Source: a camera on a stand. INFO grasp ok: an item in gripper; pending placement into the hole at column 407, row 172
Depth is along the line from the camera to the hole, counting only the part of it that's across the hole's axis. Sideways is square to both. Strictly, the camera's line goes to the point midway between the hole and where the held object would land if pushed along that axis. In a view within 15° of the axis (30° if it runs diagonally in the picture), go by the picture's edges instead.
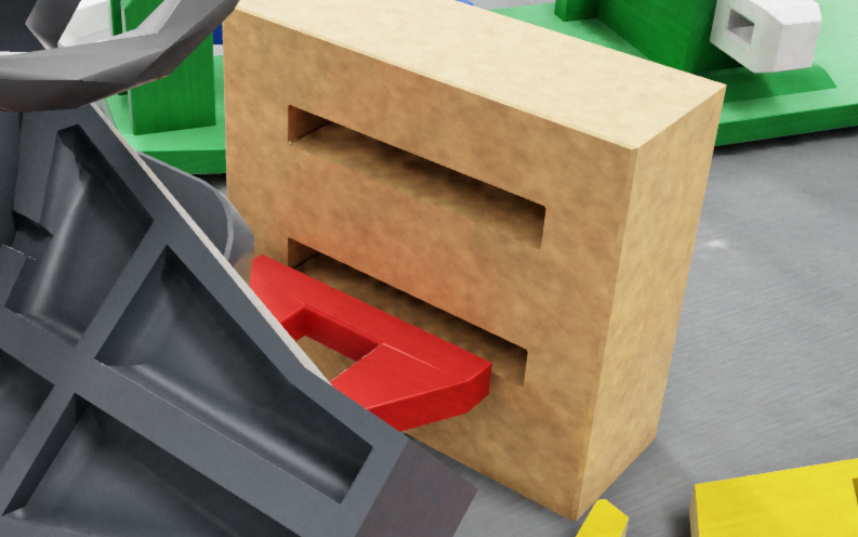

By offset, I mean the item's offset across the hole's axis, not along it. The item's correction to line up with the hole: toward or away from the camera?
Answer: Toward
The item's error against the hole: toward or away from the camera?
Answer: Away
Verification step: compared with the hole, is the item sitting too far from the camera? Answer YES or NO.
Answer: YES
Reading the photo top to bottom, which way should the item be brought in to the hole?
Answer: Toward the top
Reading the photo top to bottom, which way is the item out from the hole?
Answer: Toward the bottom
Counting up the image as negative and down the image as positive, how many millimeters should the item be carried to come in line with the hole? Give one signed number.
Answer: -20.4 mm
